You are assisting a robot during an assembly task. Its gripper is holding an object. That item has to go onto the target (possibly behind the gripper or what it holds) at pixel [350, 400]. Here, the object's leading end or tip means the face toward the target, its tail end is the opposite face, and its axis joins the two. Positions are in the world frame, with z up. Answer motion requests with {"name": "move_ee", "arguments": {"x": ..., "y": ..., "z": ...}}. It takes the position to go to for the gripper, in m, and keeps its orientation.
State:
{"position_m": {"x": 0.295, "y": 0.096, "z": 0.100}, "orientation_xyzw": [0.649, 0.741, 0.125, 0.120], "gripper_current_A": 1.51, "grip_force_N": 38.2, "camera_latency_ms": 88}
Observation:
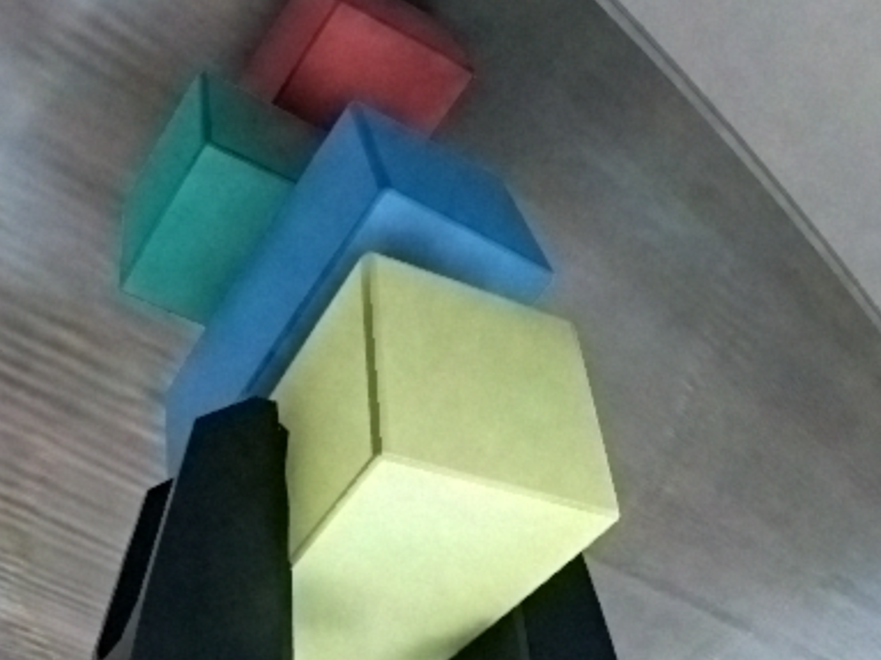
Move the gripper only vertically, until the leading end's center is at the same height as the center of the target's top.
{"name": "move_ee", "arguments": {"x": 0.295, "y": 0.096, "z": 0.092}}
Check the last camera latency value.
88 ms
